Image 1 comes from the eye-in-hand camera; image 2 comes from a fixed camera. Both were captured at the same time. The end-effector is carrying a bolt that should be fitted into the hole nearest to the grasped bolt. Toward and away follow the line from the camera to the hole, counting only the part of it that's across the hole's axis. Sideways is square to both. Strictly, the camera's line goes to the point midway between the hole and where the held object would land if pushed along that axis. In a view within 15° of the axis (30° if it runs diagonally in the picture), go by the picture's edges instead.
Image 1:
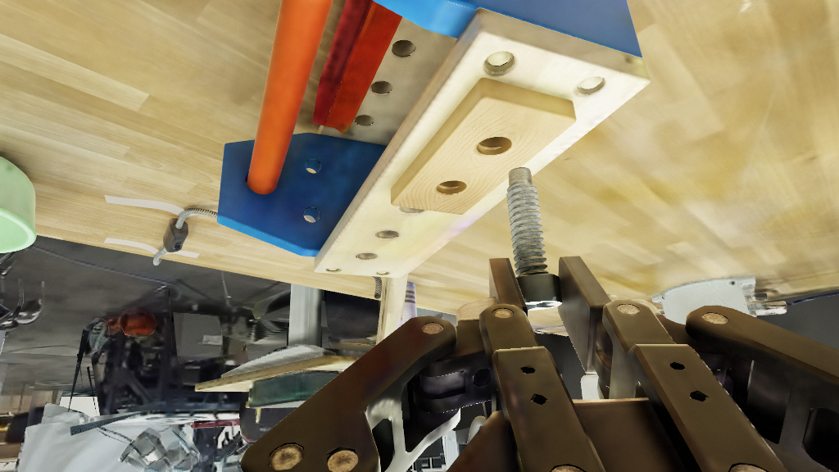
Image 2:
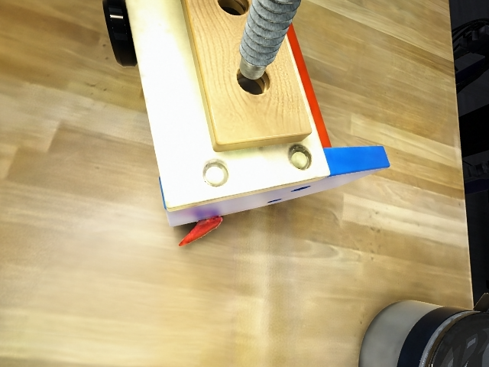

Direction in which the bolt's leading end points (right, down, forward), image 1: [-0.05, -0.95, 0.31]
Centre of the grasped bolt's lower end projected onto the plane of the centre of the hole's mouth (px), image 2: (241, 91)
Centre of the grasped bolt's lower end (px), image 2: (251, 69)
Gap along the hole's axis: 12 mm
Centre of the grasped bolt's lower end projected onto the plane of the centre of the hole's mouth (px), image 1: (515, 142)

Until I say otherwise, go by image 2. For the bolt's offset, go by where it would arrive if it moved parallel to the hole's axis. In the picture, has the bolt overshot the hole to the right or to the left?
It has overshot to the left.

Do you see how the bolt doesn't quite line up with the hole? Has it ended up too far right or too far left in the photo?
It's ended up too far left.
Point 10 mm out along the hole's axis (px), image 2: (261, 61)
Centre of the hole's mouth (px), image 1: (494, 146)

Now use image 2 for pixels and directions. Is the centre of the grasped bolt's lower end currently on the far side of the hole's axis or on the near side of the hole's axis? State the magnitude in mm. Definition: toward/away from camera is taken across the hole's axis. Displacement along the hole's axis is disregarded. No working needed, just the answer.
Near side, 8 mm
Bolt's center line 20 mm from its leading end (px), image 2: (270, 15)
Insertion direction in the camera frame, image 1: [-0.06, -0.93, 0.36]
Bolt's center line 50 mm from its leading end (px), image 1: (535, 303)

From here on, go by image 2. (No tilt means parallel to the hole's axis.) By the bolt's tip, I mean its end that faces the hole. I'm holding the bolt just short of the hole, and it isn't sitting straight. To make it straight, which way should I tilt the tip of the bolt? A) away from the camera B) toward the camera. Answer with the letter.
A

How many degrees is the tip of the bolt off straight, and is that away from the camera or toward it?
2°, toward the camera
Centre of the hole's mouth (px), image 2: (253, 78)

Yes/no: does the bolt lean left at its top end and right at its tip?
yes

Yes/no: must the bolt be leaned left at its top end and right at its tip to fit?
no
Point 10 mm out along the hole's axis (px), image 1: (497, 169)
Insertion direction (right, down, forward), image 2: [-0.26, 0.23, 0.94]
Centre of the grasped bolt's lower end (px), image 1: (519, 171)
